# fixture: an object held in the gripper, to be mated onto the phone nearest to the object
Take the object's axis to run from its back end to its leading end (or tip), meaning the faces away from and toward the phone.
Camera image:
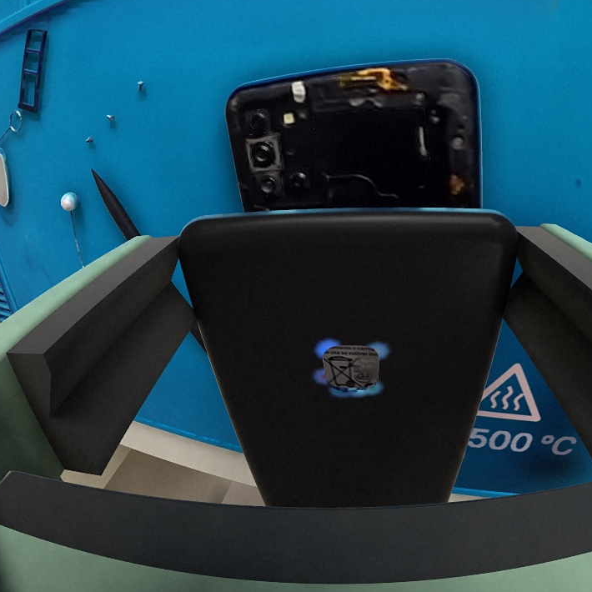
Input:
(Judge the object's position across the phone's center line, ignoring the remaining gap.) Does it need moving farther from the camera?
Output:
No.
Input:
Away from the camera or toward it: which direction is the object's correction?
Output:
Toward the camera.
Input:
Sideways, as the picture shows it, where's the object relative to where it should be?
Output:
Too far right
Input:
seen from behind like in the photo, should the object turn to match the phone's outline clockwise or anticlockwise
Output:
anticlockwise
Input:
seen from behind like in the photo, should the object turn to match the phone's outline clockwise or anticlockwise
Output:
anticlockwise
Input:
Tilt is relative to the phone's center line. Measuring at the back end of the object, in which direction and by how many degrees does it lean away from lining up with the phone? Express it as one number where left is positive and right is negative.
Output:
-13°
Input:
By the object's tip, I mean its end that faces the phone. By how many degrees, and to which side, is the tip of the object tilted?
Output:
13° to the left
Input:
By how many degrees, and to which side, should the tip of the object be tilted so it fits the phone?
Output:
13° to the right
